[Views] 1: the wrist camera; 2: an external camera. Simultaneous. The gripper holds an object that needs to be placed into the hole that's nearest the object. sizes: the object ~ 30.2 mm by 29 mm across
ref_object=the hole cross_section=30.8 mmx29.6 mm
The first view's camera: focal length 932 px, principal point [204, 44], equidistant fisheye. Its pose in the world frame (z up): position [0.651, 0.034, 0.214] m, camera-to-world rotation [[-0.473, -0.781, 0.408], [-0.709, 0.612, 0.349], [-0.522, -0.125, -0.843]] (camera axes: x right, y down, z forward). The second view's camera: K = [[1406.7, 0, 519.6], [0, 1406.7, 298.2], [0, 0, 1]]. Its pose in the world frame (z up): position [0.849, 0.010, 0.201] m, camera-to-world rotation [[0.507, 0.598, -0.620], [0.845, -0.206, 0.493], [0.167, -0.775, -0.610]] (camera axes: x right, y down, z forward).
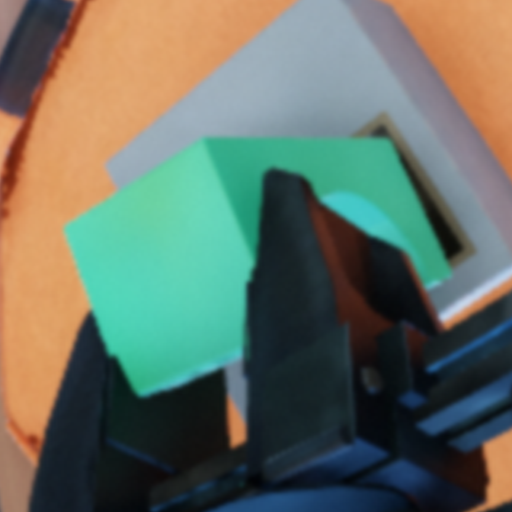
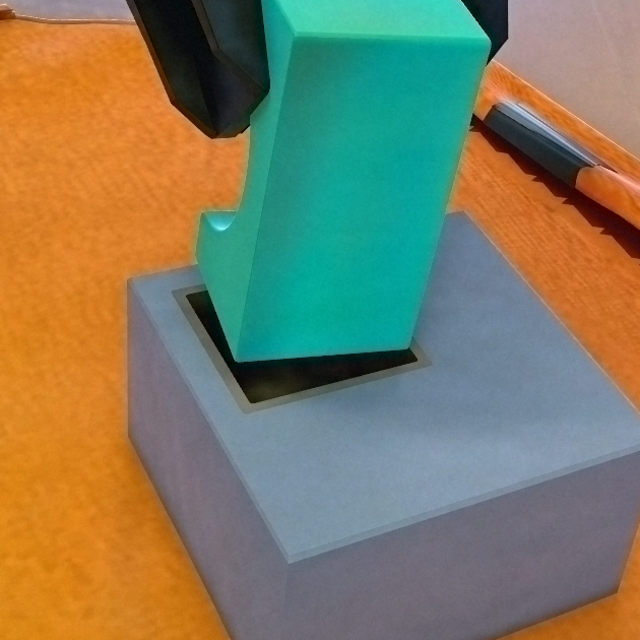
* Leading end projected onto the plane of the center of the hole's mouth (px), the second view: [298, 320]
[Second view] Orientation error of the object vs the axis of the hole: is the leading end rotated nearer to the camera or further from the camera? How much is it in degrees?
1° nearer
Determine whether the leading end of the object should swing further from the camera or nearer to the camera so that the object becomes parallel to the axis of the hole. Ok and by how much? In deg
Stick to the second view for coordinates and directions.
1° further
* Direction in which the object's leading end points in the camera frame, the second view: [-0.25, 0.78, 0.58]
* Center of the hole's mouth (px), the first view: [361, 229]
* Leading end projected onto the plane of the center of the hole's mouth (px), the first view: [365, 238]
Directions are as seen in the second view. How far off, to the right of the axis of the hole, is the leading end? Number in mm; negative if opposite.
-0.6
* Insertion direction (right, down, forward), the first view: [0.52, 0.12, 0.84]
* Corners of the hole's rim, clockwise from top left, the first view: [267, 210], [382, 123], [464, 249], [340, 332]
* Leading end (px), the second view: [299, 303]
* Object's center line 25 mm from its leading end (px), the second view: [324, 184]
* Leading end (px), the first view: [358, 240]
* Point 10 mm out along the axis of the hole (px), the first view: [342, 232]
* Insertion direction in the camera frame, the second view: [-0.17, 0.77, 0.61]
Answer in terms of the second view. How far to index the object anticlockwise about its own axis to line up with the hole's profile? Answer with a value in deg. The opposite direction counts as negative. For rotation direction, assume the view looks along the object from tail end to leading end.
8
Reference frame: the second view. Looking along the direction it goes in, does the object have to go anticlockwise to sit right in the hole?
Yes
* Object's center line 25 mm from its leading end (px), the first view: [291, 253]
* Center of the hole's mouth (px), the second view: [301, 327]
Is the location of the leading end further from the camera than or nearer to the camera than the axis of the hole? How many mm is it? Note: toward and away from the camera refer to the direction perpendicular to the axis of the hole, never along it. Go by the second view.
1.9 mm further
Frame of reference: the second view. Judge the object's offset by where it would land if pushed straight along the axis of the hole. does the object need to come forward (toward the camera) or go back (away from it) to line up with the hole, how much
forward, 1.9 mm
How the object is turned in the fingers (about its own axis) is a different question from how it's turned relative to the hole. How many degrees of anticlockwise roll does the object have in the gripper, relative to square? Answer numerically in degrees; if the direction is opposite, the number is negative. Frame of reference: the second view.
-6
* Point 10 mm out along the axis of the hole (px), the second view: [305, 282]
